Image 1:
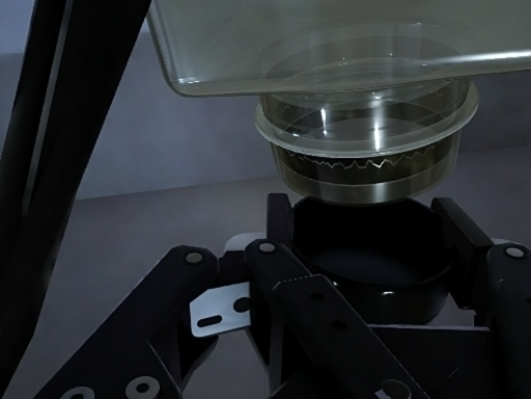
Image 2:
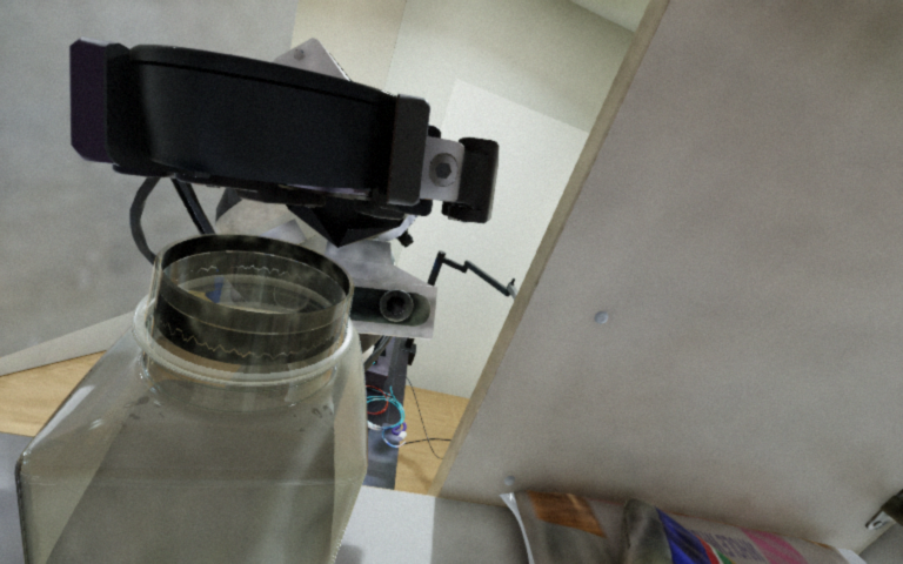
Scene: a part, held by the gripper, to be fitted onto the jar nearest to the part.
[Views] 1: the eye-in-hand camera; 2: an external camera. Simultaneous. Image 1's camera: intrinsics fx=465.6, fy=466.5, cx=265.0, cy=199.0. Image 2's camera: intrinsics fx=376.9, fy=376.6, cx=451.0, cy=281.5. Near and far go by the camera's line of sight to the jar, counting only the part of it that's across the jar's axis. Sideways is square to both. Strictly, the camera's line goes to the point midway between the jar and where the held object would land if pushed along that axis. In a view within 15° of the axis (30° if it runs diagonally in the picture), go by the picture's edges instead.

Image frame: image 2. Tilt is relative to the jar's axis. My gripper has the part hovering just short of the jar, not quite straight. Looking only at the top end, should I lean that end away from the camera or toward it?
Toward the camera.
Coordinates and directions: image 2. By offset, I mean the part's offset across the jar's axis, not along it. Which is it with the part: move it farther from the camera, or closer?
Move it farther from the camera, 2.8 mm.
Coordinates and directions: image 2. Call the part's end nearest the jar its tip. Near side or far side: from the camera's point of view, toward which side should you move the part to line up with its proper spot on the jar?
Far side
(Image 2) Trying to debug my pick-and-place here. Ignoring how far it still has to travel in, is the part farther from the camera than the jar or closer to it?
Closer
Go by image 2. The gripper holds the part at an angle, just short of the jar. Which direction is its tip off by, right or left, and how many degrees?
Right, 9.3 degrees
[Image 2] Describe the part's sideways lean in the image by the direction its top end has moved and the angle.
Left, 9.3°
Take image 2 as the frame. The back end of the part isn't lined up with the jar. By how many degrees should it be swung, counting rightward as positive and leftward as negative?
+9.3°
